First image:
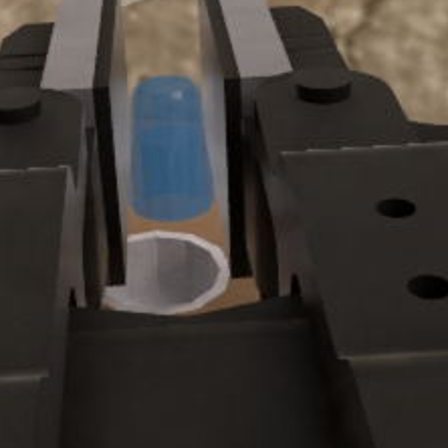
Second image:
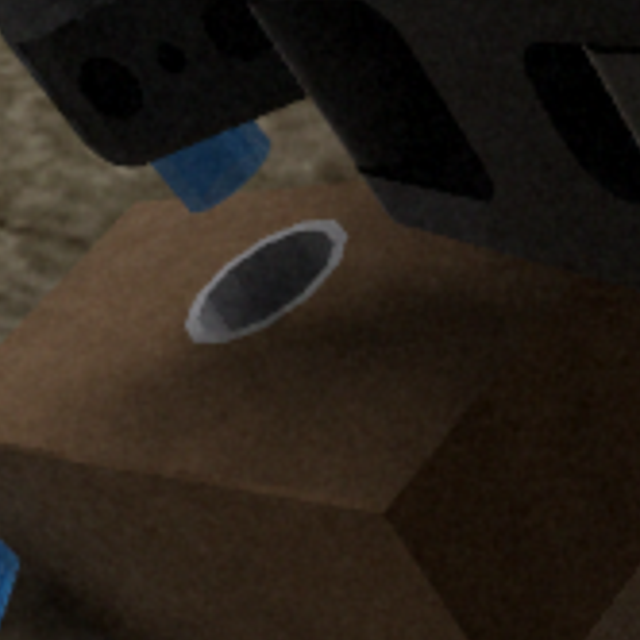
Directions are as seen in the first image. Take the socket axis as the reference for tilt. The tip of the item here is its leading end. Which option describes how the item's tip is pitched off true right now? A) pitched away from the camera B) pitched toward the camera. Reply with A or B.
B
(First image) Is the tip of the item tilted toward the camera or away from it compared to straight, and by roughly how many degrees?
Toward the camera, 8°
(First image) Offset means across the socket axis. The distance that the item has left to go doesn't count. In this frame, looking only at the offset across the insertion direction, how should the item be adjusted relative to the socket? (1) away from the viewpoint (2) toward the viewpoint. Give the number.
1
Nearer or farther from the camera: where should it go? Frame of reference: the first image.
farther
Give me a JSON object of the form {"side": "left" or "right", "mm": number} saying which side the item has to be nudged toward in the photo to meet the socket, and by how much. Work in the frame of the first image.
{"side": "left", "mm": 2.4}
